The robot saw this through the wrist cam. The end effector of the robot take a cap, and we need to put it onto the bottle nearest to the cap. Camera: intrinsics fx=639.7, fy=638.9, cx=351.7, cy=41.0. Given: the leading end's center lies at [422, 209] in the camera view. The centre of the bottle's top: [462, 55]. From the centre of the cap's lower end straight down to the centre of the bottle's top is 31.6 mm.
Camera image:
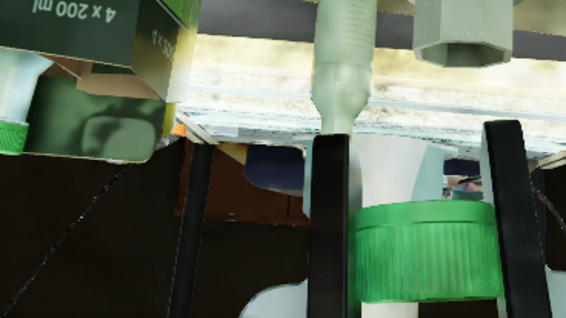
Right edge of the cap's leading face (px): [493, 206]
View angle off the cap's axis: 83°
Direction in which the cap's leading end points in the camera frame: [-0.04, -0.93, 0.37]
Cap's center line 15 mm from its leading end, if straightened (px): [419, 295]
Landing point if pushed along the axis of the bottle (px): [430, 48]
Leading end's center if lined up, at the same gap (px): [457, 213]
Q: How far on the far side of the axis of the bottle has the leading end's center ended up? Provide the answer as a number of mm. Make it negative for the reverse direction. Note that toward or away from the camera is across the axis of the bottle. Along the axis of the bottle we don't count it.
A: -4.2
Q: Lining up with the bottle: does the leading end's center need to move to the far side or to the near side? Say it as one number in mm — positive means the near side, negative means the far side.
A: -4.2
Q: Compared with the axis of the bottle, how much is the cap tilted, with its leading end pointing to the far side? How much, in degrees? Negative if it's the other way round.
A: +4
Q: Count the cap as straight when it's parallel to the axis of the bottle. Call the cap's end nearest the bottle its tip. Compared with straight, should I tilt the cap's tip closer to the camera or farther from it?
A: Closer to the camera.
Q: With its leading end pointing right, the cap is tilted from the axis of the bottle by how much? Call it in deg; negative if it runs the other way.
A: -7
